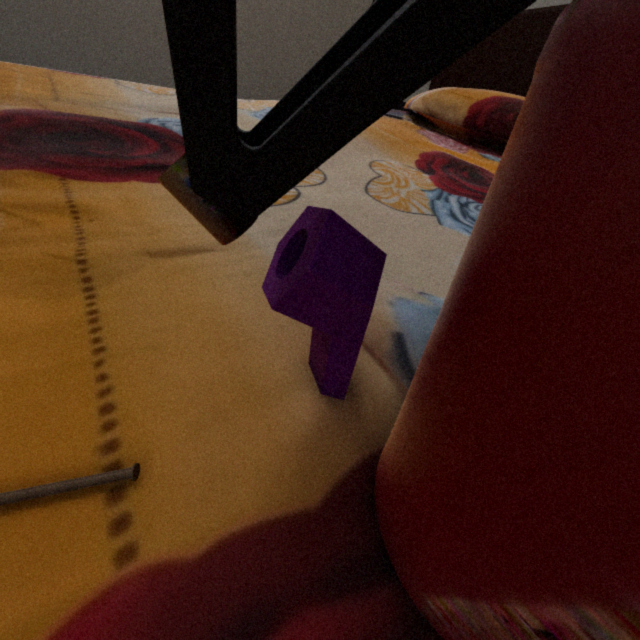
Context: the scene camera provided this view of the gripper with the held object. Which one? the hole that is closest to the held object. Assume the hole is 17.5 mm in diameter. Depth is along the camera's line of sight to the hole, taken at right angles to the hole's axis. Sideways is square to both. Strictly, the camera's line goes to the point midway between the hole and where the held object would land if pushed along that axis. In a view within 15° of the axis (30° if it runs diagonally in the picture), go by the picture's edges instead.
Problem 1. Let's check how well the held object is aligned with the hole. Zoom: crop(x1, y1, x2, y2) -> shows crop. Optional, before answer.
crop(140, 120, 360, 340)
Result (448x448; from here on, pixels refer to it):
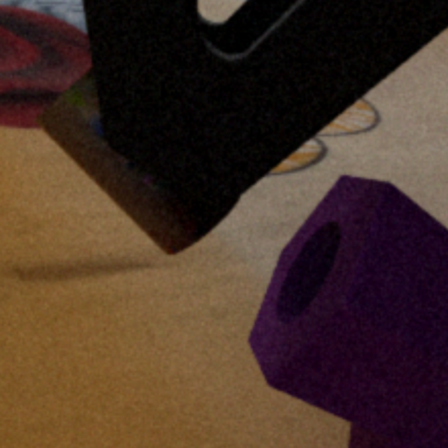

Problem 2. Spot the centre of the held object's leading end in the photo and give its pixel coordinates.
x=203, y=219

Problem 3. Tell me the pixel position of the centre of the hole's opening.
x=306, y=272

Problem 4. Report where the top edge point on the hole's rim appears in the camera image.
x=334, y=221

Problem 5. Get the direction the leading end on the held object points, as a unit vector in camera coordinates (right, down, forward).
[0.50, 0.57, 0.65]

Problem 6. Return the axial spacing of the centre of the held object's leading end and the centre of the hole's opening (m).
0.016

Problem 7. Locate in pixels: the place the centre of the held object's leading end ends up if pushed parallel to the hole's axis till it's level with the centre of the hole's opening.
x=296, y=275

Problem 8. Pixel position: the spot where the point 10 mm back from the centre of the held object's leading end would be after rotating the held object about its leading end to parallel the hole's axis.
x=132, y=176

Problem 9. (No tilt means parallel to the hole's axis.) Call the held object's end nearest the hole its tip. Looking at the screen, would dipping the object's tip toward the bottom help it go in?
No

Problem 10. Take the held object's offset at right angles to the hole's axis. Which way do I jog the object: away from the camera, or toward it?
toward

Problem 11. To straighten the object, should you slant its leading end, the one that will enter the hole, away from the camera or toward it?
toward
